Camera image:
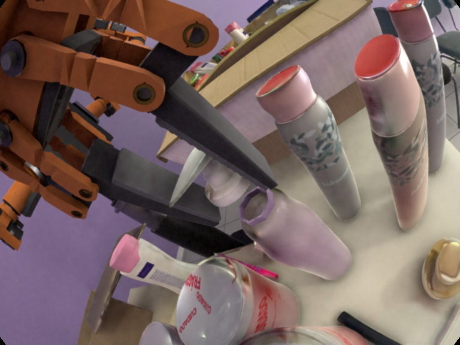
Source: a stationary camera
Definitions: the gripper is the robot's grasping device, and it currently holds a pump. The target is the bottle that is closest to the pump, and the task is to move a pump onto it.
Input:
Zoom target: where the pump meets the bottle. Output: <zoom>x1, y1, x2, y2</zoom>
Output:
<zoom>170, 130, 290, 250</zoom>
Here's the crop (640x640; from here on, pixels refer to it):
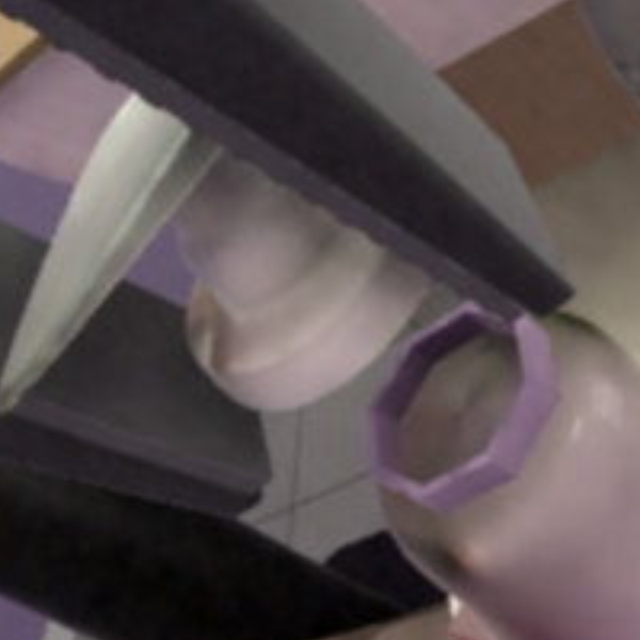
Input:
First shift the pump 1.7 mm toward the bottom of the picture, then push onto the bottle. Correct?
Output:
Not yet. Swing the pump's rear end 3° toward the bottom of the picture, pivoting on its leading end. Then make that move, and guide it straight on.
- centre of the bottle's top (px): (444, 394)
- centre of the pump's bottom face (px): (331, 289)
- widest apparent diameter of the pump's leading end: 291 px
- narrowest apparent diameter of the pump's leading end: 154 px
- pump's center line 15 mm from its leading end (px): (233, 206)
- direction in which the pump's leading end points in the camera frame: [0.65, 0.59, 0.48]
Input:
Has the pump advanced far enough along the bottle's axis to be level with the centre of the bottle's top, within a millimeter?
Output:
no
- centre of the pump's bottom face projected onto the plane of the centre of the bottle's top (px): (454, 383)
